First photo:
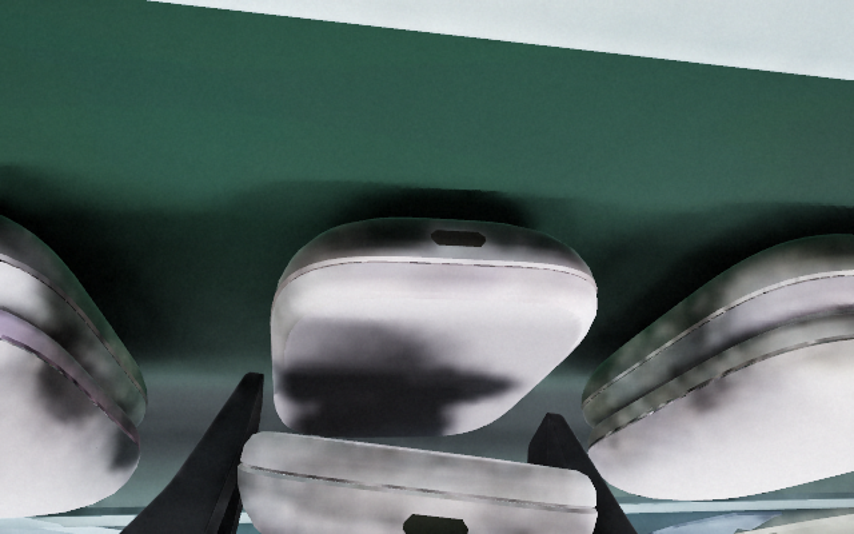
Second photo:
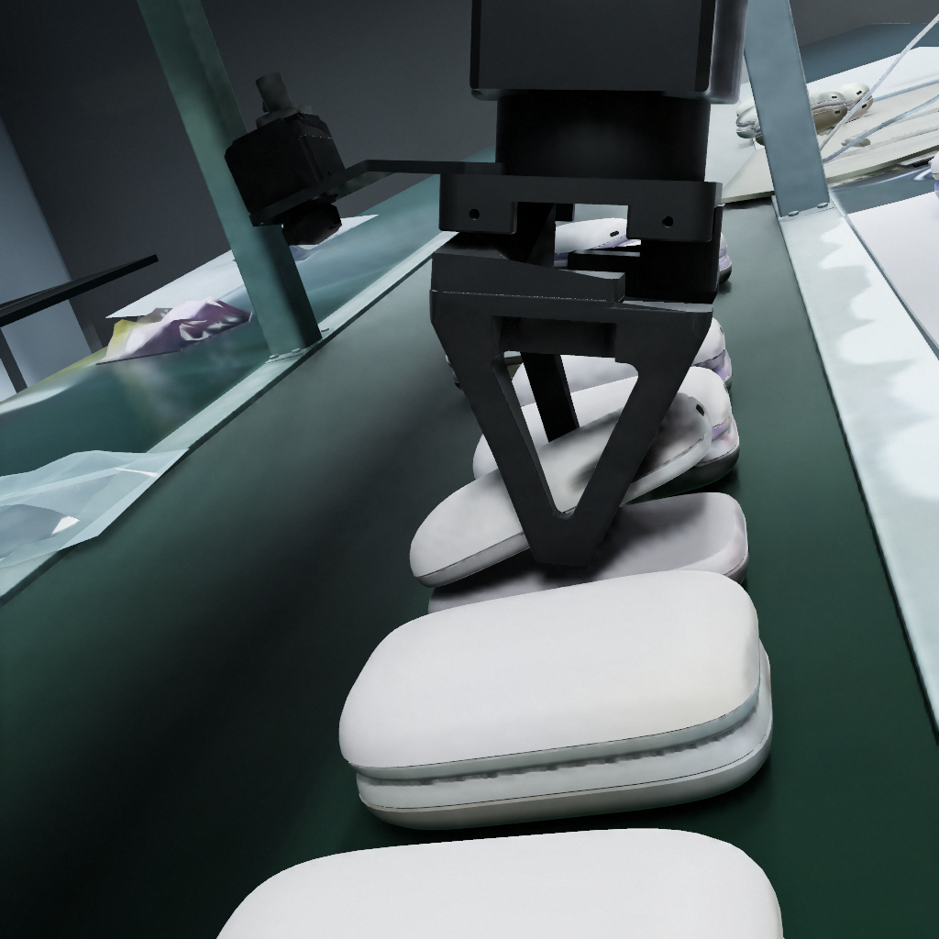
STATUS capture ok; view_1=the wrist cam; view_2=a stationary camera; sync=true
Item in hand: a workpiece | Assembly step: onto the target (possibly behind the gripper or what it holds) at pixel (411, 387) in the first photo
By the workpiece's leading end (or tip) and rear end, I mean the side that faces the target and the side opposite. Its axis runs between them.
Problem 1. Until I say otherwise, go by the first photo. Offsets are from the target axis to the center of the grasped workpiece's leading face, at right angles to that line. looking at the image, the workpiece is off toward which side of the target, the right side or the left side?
the left side

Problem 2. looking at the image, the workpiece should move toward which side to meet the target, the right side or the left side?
the right side

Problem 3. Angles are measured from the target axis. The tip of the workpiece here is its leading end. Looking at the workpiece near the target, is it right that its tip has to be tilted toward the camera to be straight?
No

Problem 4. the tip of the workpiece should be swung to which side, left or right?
left
